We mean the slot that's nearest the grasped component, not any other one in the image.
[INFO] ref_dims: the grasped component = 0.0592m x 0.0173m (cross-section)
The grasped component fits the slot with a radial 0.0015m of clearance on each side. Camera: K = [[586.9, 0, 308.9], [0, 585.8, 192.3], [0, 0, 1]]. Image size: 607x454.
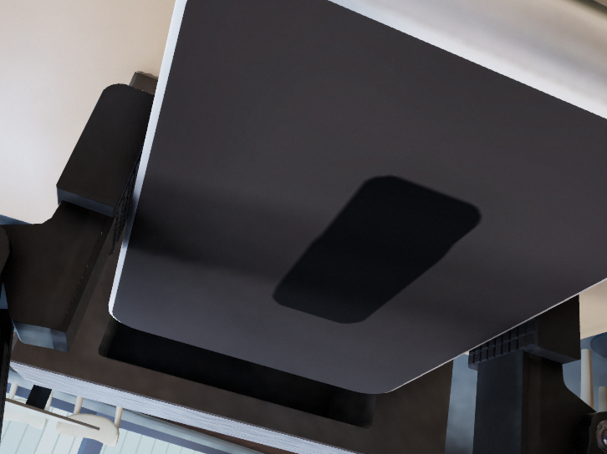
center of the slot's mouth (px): (251, 347)
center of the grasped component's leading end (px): (257, 323)
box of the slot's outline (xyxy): [96, 264, 384, 430]
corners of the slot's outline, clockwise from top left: (130, 264), (384, 341), (371, 430), (96, 354)
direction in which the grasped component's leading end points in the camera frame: [-0.35, 0.51, 0.79]
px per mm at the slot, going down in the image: 4.6
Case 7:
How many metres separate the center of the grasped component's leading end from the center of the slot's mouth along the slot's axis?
Hard to tell when looking along the axis: probably 0.000 to 0.012 m. A side view would help.
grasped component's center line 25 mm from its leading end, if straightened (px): (288, 295)
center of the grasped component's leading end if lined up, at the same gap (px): (260, 340)
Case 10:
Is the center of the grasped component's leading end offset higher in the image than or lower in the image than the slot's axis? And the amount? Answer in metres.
0.004 m higher
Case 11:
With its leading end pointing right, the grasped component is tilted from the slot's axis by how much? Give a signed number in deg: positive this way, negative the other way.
-4
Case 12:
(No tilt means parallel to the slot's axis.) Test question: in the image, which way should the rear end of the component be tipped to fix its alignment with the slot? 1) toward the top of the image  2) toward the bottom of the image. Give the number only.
2
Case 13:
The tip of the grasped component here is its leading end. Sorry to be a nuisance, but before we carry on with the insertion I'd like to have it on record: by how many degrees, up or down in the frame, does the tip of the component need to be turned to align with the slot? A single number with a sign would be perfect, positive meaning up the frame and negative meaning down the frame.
+8°
